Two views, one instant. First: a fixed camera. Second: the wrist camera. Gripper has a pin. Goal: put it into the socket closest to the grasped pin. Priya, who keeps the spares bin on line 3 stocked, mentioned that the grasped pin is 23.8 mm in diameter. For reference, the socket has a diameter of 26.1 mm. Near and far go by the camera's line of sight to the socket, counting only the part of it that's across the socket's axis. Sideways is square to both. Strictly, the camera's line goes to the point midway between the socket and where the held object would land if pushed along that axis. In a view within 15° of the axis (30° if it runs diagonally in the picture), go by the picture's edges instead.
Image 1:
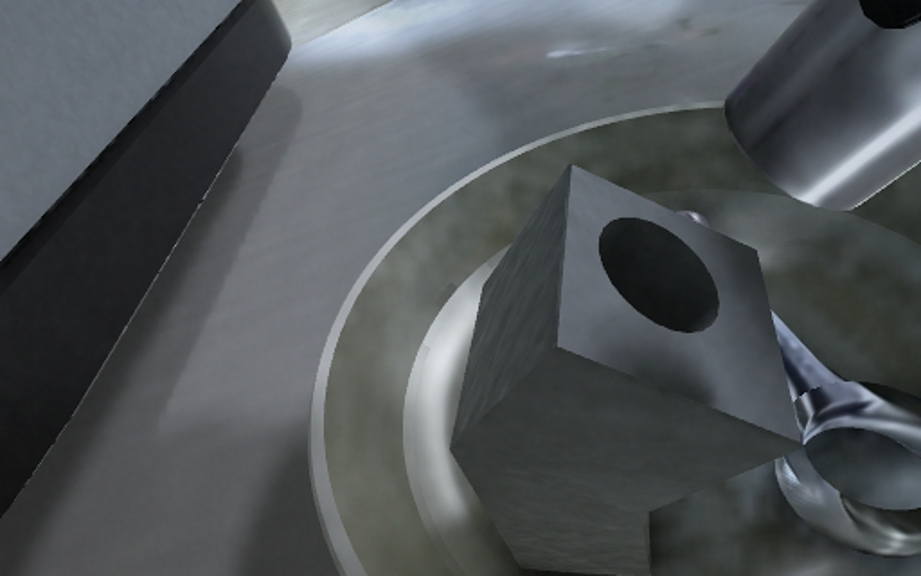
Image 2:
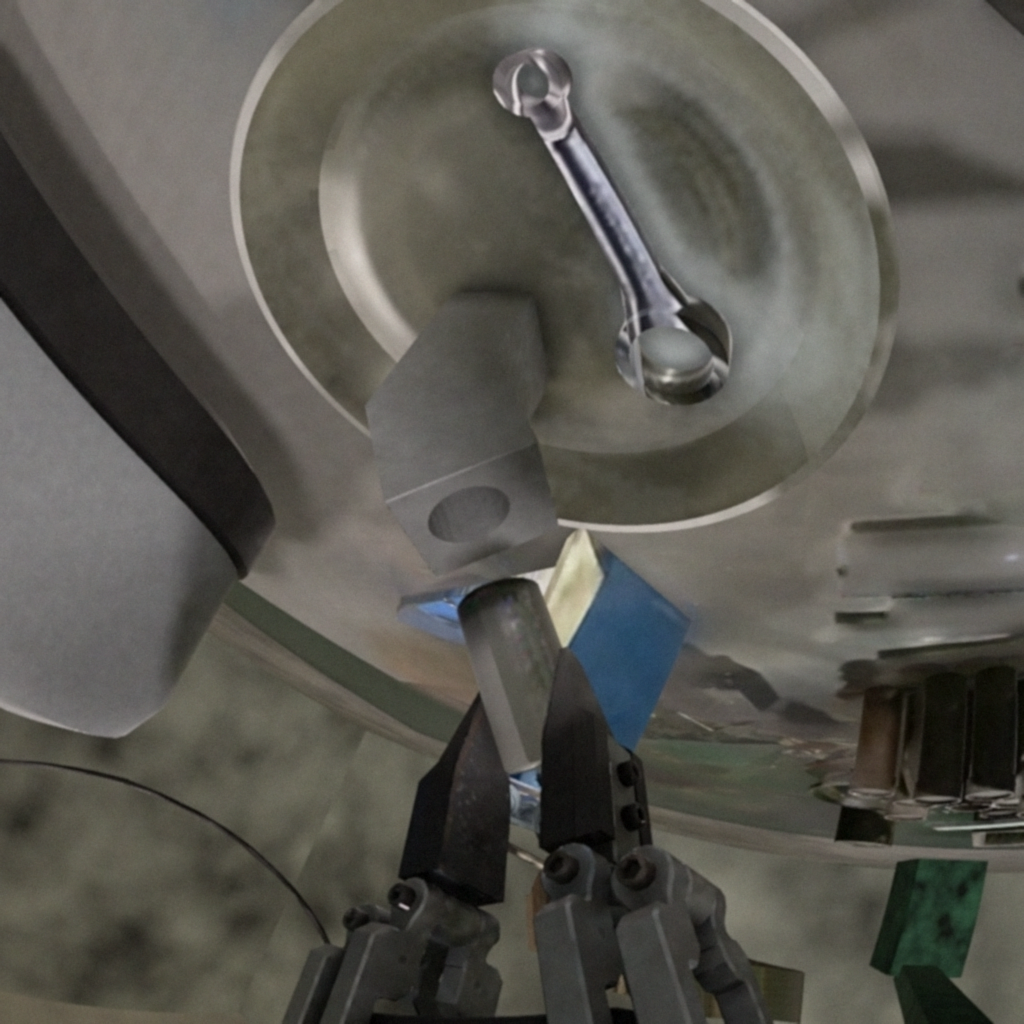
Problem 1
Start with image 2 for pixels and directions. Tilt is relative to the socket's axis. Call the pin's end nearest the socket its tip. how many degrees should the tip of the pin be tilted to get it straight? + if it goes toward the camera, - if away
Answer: -3.8°
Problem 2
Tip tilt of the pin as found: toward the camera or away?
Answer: As found, the tip is tilted 3.8° toward the camera.
